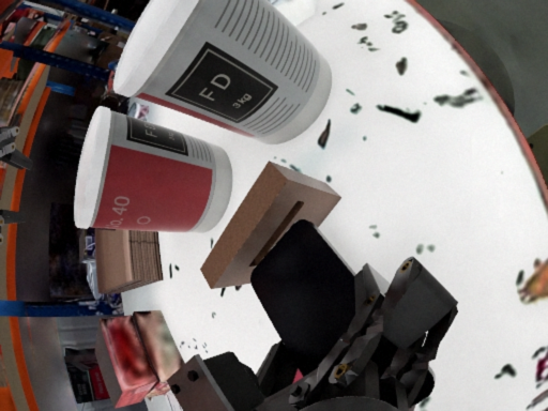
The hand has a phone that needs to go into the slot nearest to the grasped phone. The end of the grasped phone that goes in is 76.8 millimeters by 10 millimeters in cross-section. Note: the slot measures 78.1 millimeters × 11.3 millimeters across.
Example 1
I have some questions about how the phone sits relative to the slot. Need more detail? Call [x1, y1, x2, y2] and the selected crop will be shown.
[160, 130, 410, 380]
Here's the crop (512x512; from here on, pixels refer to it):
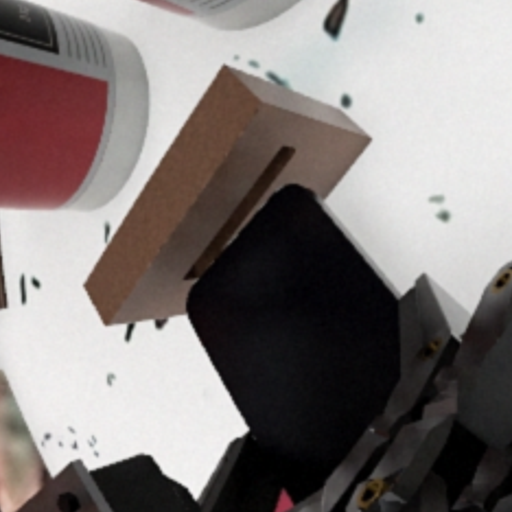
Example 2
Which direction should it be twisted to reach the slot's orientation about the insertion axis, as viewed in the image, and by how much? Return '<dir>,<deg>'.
counterclockwise,5
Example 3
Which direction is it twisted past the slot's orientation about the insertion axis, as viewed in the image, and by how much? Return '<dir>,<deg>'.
clockwise,5
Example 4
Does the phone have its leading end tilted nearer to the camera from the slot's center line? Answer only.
no
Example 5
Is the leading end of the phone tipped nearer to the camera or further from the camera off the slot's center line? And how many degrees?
7° further
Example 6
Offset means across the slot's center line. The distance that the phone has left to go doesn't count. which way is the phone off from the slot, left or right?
left
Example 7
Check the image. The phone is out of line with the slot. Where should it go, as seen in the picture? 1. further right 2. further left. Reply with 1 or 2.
1
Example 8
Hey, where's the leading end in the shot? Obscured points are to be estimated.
(237, 241)
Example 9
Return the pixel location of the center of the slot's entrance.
(236, 218)
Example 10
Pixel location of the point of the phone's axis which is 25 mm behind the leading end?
(267, 286)
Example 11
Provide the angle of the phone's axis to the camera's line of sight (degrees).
58
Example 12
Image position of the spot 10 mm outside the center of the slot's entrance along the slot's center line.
(250, 235)
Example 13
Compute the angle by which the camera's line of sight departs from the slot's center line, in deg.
62
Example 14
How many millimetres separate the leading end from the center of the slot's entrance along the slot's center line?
8.9 mm
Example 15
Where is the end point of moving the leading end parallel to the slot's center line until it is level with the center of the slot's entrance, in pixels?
(226, 226)
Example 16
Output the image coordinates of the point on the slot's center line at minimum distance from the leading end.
(248, 233)
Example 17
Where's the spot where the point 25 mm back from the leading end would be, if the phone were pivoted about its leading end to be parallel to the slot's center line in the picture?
(273, 286)
